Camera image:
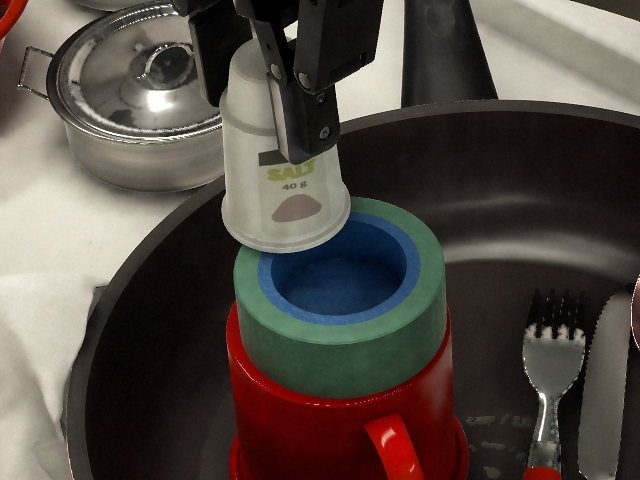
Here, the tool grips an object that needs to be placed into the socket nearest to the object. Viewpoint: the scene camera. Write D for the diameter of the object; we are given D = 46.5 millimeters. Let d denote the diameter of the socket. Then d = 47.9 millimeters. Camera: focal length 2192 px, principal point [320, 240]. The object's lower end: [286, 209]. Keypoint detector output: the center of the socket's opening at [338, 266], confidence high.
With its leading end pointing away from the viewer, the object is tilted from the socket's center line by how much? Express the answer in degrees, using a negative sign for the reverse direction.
-0.2
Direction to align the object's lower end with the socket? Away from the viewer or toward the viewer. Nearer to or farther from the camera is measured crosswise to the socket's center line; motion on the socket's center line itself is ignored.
Toward
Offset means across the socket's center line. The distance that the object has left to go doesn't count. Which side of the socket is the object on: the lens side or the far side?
the far side
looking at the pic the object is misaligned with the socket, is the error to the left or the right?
to the left
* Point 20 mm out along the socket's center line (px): [335, 225]
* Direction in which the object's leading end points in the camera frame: [0.07, 0.73, 0.68]
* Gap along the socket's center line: 1 mm
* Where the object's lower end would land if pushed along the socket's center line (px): [286, 211]
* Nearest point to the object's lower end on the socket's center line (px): [338, 264]
